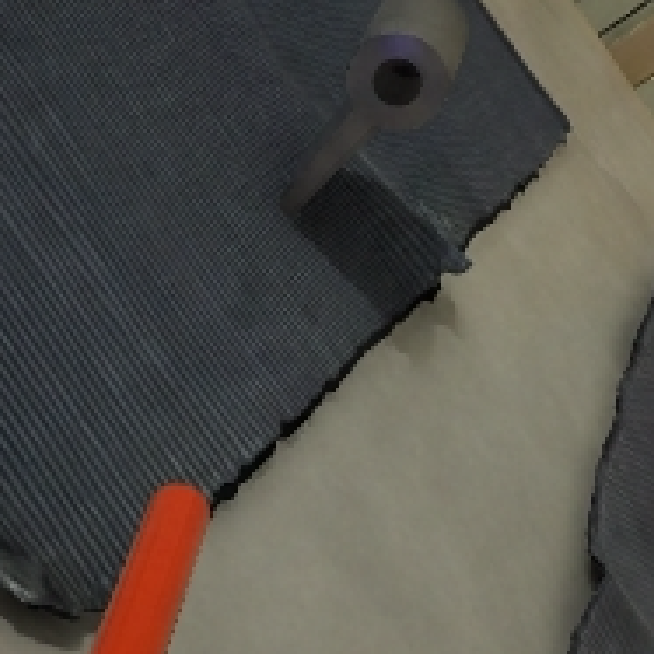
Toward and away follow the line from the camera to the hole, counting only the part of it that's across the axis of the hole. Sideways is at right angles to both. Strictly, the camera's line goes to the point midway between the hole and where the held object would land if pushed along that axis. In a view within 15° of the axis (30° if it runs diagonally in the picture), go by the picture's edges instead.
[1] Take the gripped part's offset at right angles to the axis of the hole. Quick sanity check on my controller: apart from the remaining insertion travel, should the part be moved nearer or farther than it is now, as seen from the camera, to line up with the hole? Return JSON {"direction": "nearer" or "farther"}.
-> {"direction": "nearer"}
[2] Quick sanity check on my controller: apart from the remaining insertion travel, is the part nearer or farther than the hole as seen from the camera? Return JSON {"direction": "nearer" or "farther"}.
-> {"direction": "farther"}
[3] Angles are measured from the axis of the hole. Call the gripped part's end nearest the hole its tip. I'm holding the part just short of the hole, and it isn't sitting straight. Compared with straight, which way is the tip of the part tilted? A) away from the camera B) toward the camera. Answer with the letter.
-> A
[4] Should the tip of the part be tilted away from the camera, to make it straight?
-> No
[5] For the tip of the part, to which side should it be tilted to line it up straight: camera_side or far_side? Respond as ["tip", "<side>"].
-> ["tip", "camera_side"]
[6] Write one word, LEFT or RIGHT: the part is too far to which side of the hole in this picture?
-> LEFT
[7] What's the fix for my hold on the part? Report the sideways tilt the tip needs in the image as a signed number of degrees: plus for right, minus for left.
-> 3°
